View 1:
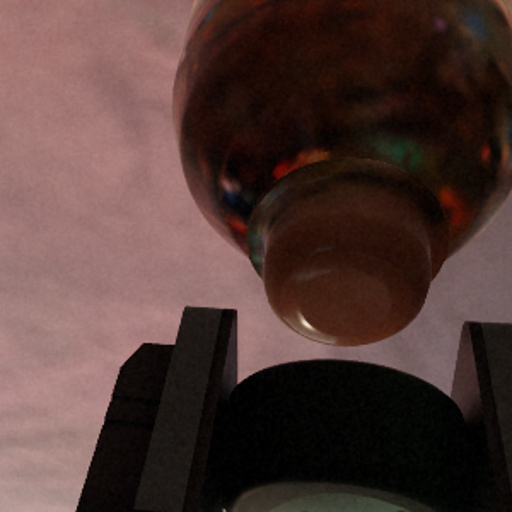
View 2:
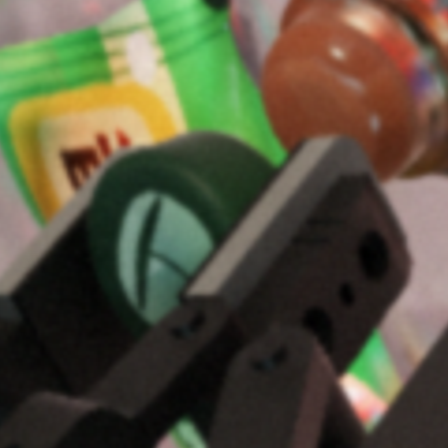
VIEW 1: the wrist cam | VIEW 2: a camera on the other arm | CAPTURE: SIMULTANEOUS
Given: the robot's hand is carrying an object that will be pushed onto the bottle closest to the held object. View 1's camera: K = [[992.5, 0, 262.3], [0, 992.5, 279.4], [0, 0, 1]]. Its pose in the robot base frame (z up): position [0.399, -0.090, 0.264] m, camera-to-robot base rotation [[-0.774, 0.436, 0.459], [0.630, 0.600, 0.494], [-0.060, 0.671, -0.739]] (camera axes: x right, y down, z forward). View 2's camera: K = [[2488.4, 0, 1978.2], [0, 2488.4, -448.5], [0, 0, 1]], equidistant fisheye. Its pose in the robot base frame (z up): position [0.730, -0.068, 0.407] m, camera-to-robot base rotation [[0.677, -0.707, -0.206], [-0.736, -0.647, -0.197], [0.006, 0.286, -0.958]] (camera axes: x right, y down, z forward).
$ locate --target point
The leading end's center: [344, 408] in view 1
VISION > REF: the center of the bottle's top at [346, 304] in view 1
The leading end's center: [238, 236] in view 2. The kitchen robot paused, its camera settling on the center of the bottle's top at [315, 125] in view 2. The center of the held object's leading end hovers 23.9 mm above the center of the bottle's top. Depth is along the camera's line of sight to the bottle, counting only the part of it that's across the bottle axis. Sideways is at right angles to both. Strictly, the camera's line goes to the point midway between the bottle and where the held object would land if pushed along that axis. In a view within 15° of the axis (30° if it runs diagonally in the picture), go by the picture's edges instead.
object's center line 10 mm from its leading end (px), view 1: [341, 480]
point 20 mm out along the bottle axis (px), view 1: [346, 405]
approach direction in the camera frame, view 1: [0.06, -0.67, 0.74]
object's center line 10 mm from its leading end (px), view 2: [193, 255]
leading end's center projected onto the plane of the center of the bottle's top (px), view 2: [328, 150]
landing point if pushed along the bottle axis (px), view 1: [344, 284]
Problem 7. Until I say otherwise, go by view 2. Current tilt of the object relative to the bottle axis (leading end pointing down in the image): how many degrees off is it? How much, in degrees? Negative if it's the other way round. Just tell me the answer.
12.5
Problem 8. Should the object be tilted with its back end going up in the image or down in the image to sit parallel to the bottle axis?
down
